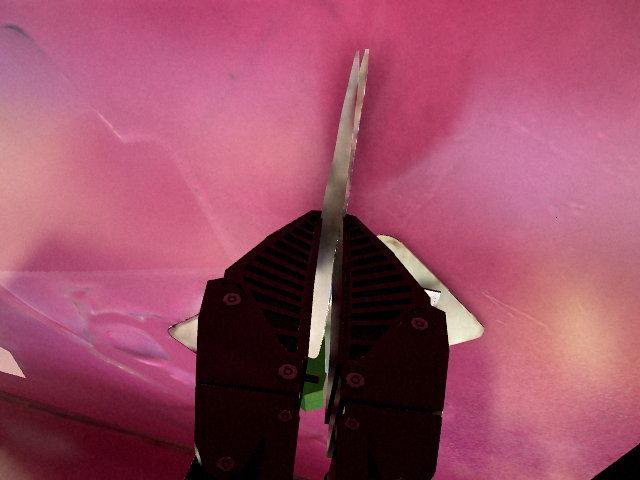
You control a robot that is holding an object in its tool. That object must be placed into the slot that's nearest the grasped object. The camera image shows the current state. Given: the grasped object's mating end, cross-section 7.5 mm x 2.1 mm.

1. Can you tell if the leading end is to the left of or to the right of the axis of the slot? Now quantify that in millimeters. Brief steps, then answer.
Leading end at (309, 355), slot at (309, 378)
Gap along the axis ≈ 16.0 mm
Pushed straight in, it lands at (310, 373)
Its miss has a component of 2.2 px right
Scale that way ≈ 2.22 px/mm
Offset = 2.2 / 2.22 = 1.0 mm
So: Right, 1.0 mm
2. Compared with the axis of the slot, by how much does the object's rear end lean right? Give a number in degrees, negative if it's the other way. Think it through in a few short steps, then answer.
Leading end at (309, 355)
50 mm back along its center line: (323, 276)
If it were straight, that would be at (305, 283)
The difference has a component of 19.4 px right
At about 2.73 px/mm, that's 19.4 / 2.73 = 7.1 mm
Its rear end leans asin(7.1 / 50) = 8° that way, so its leading end points left
So: 8
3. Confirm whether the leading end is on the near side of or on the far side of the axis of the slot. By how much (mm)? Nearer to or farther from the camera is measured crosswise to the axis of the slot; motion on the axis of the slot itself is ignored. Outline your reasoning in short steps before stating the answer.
Leading end at (309, 355), slot at (309, 378)
Gap along the axis ≈ 16.0 mm
Pushed straight in, it lands at (310, 373)
Its miss has a component of 4.4 px to the far side
Scale that way ≈ 2.01 px/mm
Offset = 4.4 / 2.01 = 2.2 mm
So: Far side, 2.2 mm
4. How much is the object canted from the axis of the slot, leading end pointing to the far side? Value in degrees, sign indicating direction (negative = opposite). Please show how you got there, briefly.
Leading end at (309, 355)
50 mm back along its center line: (323, 276)
If it were straight, that would be at (305, 283)
The difference has a component of 7.3 px to the far side
At about 2.15 px/mm, that's 7.3 / 2.15 = 3.4 mm
Its rear end leans asin(3.4 / 50) = 4° that way, so its leading end points to the near side
So: -4
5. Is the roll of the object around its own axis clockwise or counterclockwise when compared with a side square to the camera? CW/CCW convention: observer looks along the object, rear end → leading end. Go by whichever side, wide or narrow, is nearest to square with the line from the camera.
Clockwise
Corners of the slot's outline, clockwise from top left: (300, 372), (319, 376), (317, 383), (298, 379)
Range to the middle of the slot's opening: 25.1 cm
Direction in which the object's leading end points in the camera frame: [-0.12, 0.73, 0.68]
